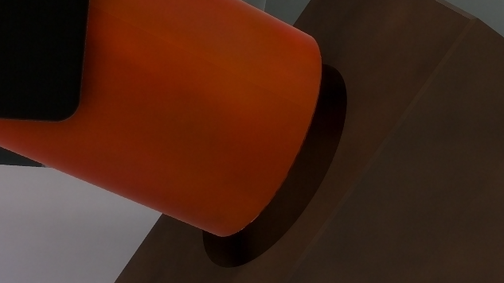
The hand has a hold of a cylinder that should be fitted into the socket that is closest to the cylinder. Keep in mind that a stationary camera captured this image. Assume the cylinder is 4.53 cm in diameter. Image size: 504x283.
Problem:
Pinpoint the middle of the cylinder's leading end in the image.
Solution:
(261, 134)
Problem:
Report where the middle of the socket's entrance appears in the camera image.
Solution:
(270, 162)
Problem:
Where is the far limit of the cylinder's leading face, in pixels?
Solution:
(231, 116)
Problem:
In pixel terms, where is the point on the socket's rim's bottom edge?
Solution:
(211, 261)
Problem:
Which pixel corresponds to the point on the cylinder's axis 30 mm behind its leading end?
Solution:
(131, 74)
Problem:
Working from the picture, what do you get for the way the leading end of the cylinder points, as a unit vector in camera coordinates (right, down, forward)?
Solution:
[0.84, 0.40, 0.36]
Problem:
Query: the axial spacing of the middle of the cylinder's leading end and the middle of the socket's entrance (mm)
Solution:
4.3 mm
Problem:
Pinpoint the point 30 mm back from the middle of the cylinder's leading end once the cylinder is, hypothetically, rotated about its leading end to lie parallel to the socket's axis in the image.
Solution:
(140, 61)
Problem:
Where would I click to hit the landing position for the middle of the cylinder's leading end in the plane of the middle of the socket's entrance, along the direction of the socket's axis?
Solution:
(277, 144)
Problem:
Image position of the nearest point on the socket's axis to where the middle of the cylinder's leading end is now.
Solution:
(254, 152)
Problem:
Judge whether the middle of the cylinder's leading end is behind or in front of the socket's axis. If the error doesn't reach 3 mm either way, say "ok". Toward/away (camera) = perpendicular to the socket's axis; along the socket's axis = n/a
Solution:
ok
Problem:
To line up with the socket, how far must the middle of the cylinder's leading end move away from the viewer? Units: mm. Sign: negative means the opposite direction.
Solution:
-1.7
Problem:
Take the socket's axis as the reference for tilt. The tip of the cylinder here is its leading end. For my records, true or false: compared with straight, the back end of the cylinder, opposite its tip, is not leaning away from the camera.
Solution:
False
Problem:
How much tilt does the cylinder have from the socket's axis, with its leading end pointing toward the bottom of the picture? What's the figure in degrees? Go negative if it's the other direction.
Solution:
-6
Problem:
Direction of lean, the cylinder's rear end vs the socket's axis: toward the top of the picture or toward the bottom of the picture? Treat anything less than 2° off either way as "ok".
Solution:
down
